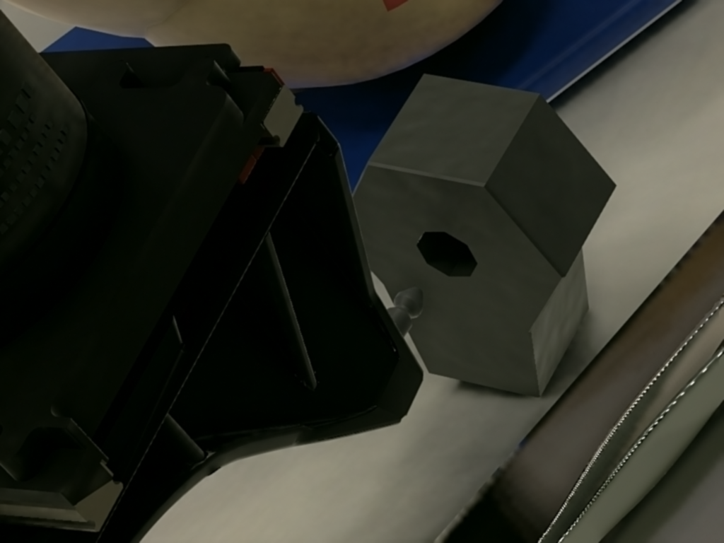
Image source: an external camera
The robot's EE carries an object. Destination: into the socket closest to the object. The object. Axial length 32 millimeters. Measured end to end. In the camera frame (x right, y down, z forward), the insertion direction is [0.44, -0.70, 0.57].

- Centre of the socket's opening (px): (446, 254)
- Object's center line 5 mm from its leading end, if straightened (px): (407, 308)
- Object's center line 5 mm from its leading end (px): (406, 307)
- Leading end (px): (418, 290)
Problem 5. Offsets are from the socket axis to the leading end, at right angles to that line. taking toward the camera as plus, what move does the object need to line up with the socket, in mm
+3 mm
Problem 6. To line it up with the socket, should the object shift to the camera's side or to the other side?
the camera's side
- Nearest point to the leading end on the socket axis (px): (428, 285)
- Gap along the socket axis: 9 mm
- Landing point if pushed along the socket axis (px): (436, 259)
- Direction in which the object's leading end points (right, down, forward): [0.48, -0.67, 0.57]
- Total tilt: 3 deg
